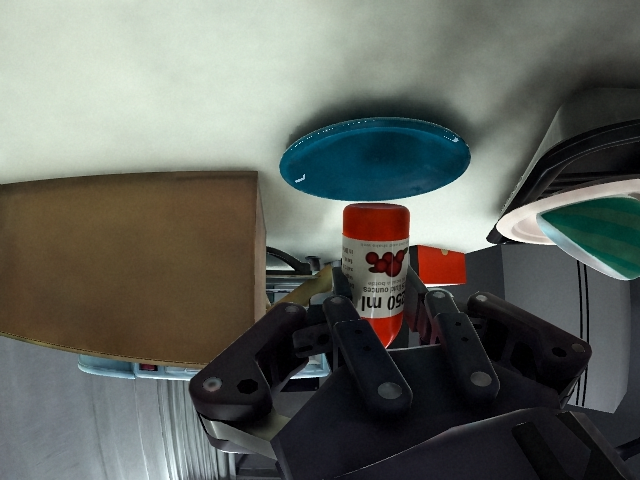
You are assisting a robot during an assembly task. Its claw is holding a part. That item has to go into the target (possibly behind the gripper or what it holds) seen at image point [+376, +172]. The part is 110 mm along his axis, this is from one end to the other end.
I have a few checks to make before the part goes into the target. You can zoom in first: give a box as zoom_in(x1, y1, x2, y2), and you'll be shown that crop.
zoom_in(170, 60, 530, 420)
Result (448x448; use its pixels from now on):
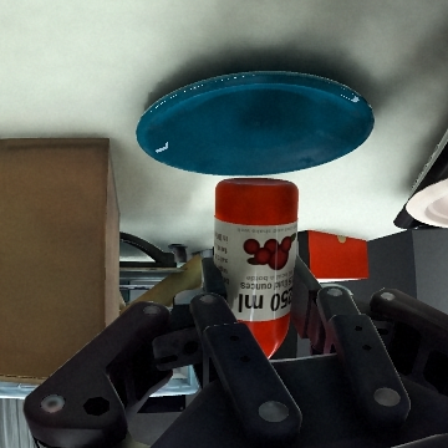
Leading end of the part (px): x=257, y=180
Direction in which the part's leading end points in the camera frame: [0.00, -0.98, -0.22]
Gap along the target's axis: 17.5 mm
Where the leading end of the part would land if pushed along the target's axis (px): x=254, y=140
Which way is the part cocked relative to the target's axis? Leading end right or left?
Right
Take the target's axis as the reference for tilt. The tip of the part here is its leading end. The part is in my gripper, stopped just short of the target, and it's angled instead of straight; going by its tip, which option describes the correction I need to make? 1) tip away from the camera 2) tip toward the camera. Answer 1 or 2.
1
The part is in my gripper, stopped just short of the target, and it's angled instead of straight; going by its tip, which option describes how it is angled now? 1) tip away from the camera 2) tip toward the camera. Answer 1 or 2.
2
